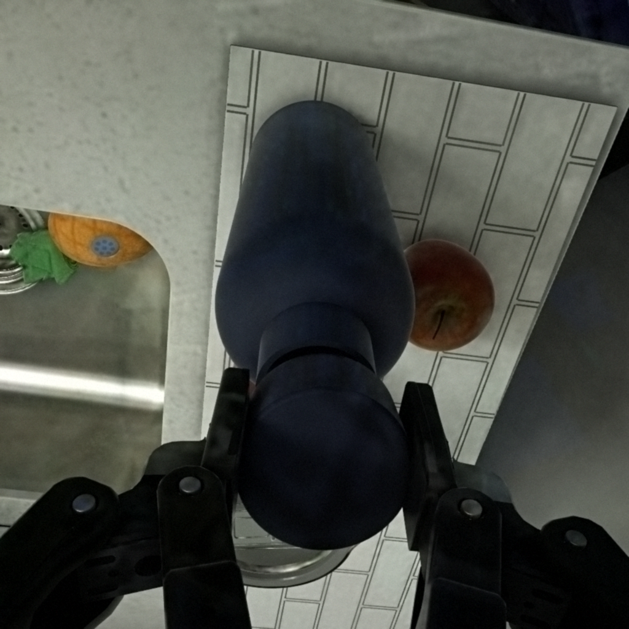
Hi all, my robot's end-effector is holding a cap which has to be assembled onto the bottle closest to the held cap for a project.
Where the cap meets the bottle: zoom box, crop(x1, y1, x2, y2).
crop(170, 320, 460, 610)
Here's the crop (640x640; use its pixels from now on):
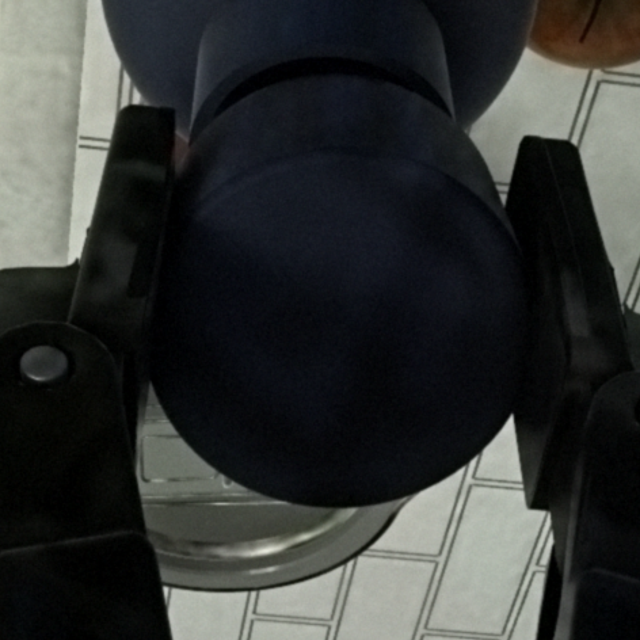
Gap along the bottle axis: 14.6 mm
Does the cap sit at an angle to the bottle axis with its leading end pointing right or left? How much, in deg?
Left, 1 degree
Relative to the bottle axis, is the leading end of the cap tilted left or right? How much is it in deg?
Left, 1 degree
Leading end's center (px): x=332, y=232
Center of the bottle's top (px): x=323, y=155
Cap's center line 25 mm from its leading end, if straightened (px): x=336, y=386
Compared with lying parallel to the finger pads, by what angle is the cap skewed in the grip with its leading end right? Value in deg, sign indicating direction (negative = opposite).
0
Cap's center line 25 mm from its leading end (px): x=340, y=327
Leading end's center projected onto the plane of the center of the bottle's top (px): x=329, y=158
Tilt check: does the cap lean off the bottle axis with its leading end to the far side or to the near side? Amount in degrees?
Far side, 18 degrees
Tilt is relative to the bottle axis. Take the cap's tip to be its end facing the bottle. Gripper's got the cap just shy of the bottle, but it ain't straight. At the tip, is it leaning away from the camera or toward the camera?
Away
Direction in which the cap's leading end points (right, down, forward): [-0.02, -0.24, 0.97]
